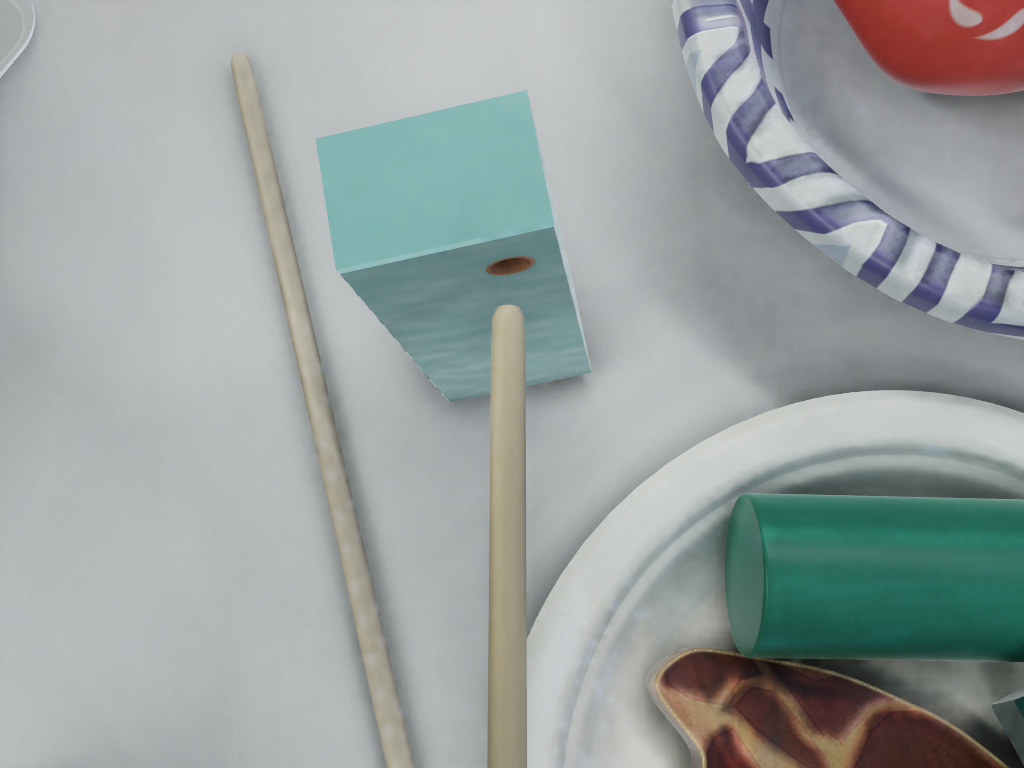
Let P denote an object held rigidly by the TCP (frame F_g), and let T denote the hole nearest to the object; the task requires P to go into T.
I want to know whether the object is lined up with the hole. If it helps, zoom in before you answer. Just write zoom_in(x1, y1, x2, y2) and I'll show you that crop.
zoom_in(330, 210, 640, 520)
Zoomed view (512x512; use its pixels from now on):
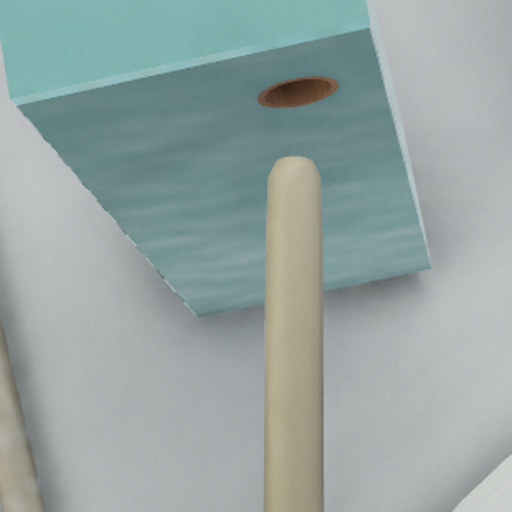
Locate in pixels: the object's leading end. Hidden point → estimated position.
(294, 163)
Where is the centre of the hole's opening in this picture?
(298, 92)
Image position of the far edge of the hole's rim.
(300, 103)
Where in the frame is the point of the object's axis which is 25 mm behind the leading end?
(293, 451)
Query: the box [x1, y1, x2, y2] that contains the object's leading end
[268, 153, 320, 173]
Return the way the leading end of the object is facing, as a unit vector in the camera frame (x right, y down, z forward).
[0.00, -0.95, 0.32]
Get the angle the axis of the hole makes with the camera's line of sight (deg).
70.3 degrees
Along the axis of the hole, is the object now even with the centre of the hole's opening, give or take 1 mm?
no
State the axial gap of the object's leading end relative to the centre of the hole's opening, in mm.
7 mm
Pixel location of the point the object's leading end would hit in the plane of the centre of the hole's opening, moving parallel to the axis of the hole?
(279, 84)
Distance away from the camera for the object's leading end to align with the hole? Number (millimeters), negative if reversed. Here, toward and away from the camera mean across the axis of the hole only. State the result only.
3
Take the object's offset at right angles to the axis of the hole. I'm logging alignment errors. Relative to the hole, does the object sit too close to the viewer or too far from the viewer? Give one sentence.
It sits too close to the viewer.
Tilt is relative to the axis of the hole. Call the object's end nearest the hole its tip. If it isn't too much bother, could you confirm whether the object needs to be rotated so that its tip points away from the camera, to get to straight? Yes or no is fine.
No
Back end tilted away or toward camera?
toward
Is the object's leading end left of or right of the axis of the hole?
left
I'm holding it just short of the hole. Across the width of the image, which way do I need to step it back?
To the right.
